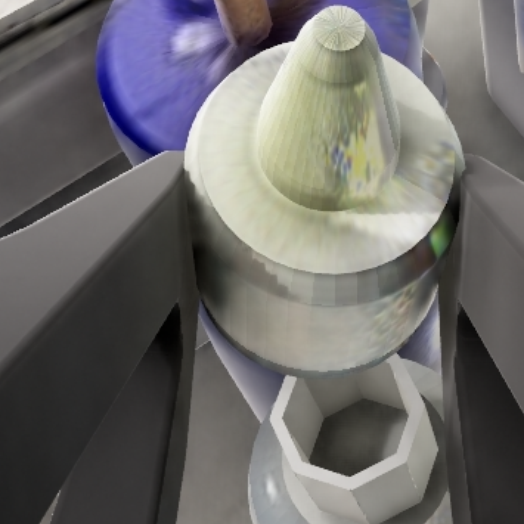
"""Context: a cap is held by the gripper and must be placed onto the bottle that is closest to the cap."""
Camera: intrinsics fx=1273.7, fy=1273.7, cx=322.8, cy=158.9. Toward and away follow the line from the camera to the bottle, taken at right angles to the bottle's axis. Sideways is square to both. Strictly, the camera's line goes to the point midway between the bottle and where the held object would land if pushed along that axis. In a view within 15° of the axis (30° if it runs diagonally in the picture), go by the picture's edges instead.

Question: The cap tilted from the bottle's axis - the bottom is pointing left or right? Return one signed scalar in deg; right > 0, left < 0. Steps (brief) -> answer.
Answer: Bottom at (314, 262)
30 mm back along its center line: (323, 93)
If it were straight, that would be at (243, 91)
The difference has a component of 71.7 px right
At about 13.98 px/mm, that's 71.7 / 13.98 = 5.1 mm
Its top leans asin(5.1 / 30) = 10° that way, so its bottom points left
So: -10
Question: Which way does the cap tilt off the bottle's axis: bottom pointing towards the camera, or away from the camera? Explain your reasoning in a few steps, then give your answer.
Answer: Bottom at (314, 262)
30 mm back along its center line: (323, 93)
If it were straight, that would be at (243, 91)
The difference has a component of 30.0 px towards the camera
At about 11.68 px/mm, that's 30.0 / 11.68 = 2.6 mm
Its top leans asin(2.6 / 30) = 5° that way, so its bottom points away from the camera
So: away
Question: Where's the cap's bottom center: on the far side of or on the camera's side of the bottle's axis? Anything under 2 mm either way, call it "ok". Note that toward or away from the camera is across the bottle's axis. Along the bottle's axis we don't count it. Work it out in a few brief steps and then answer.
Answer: Bottom at (314, 262), bottle at (345, 412)
Gap along the axis ≈ 36.9 mm
Pushed straight on, it lands at (367, 391)
Its miss has a component of 10.0 px away from the camera
Scale that way ≈ 8.2 px/mm
Offset = 10.0 / 8.2 = 1.2 mm
So: ok
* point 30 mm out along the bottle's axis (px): (299, 316)
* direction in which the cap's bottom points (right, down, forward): [-0.03, 0.47, 0.88]
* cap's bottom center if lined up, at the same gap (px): (286, 288)
